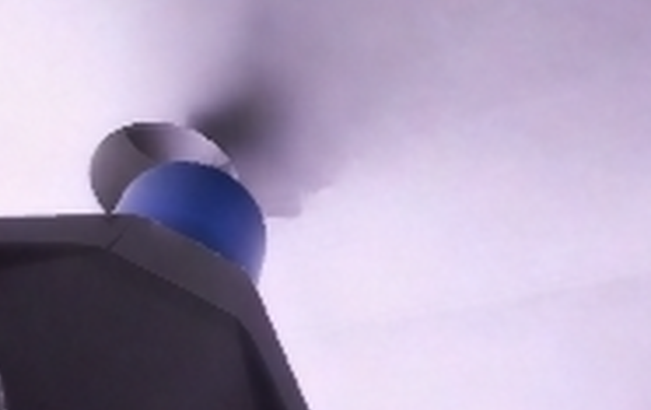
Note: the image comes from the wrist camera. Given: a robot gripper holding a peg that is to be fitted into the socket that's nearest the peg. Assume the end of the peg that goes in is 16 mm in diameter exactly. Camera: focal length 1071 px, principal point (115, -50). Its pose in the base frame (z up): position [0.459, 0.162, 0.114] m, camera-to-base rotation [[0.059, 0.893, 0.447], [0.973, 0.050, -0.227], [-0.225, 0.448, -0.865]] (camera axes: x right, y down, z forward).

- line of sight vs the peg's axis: 27°
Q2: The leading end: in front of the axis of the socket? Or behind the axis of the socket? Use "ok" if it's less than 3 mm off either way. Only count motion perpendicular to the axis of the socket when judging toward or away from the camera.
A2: ok
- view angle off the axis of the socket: 41°
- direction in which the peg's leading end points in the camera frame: [0.24, -0.18, 0.95]
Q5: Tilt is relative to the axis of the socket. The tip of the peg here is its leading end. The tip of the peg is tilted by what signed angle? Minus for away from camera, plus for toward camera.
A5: -16°
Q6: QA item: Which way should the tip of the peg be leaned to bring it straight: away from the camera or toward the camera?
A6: The tip should be leaned 16° toward the camera.
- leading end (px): (190, 232)
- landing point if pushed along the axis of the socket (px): (202, 186)
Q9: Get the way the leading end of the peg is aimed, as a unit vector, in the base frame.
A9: [0.28, 0.01, -0.96]
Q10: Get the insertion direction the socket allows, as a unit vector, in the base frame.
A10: [0.00, 0.00, -1.00]
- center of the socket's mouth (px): (162, 185)
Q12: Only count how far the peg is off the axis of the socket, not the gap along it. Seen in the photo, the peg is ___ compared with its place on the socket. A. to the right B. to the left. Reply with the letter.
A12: A
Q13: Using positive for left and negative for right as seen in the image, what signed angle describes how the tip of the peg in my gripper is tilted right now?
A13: -4°
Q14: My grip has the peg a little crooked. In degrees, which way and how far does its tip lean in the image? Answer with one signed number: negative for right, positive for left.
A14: -4°
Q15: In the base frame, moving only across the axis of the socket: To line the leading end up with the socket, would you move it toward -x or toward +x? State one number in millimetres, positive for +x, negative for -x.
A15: +0.5
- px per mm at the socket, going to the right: 9.0
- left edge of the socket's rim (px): (90, 164)
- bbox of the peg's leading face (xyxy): [116, 160, 267, 302]
